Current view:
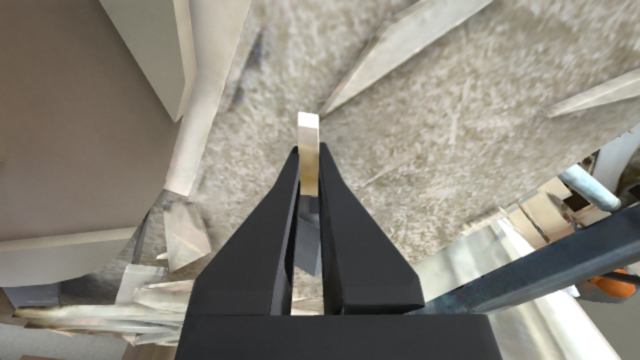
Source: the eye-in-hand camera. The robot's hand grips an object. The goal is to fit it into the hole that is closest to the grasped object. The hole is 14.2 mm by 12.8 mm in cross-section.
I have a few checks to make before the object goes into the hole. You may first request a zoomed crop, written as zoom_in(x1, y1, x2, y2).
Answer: zoom_in(240, 100, 370, 230)
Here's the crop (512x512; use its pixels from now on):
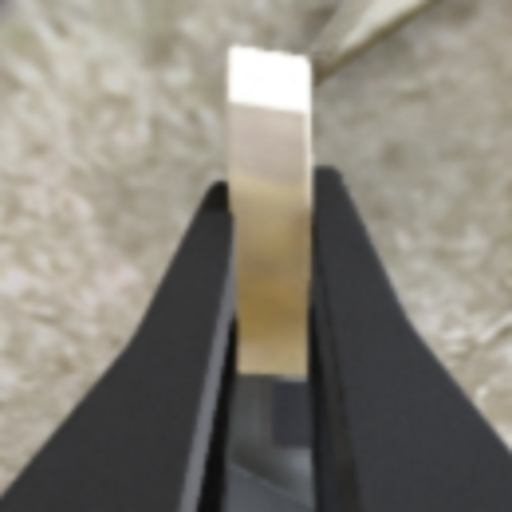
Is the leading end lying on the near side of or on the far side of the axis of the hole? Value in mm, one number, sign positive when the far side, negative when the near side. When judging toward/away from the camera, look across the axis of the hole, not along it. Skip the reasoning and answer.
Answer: 3.8
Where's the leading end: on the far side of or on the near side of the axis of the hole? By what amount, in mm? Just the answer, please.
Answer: 3.8 mm to the far side
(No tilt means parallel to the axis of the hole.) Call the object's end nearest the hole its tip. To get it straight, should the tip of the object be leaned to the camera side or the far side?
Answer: Lean it 7.5° to the camera side.
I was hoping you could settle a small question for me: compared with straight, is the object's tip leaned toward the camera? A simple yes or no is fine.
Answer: No
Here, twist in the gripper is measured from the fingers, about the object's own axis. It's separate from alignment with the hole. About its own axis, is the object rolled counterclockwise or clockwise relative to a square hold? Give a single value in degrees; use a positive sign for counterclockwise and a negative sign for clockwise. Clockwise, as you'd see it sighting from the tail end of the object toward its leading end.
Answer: -0.7
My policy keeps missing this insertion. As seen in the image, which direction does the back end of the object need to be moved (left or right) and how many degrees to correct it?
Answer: Right, 3.4 degrees
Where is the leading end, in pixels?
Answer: [275, 350]
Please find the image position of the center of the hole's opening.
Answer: [319, 414]
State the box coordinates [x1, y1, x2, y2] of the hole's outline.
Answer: [269, 380, 370, 451]
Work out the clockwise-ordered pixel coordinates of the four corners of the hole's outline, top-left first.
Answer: [271, 380], [365, 385], [370, 451], [269, 446]
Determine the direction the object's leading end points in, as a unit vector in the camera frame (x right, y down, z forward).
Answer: [-0.02, 0.65, 0.76]
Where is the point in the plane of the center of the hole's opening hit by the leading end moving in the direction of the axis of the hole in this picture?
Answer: [271, 390]
